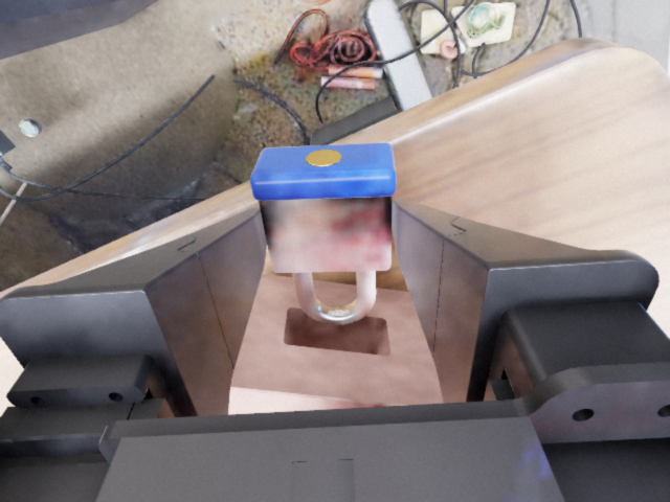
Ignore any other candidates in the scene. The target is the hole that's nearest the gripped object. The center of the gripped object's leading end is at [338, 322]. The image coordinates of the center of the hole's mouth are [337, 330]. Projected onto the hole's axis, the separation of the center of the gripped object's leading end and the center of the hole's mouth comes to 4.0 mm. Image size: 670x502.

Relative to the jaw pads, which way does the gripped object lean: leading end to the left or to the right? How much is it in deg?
0°
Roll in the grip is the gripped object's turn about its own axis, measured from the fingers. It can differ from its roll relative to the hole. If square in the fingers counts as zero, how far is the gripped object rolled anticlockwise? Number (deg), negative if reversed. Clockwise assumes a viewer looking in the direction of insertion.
-4
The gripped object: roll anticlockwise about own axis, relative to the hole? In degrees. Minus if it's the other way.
-2
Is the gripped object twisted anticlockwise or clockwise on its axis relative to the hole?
clockwise
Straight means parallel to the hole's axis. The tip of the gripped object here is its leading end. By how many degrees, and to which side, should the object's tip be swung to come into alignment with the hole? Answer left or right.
12 degrees, left
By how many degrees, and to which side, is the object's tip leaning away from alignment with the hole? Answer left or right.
12 degrees, right
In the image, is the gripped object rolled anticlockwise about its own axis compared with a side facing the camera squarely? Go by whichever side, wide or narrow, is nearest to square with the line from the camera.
no
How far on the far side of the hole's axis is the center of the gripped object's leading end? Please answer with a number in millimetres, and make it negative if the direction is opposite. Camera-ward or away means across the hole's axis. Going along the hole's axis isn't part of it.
+0.5
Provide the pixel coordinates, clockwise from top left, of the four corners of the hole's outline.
[287, 307], [386, 318], [391, 356], [282, 344]
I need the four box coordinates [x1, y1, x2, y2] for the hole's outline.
[282, 307, 391, 356]
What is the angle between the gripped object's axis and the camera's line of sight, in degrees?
44
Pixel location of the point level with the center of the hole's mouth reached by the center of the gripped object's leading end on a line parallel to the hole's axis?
[336, 329]
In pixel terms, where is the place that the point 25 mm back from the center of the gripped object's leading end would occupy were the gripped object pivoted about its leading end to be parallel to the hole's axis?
[348, 271]
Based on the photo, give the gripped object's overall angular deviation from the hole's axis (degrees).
13
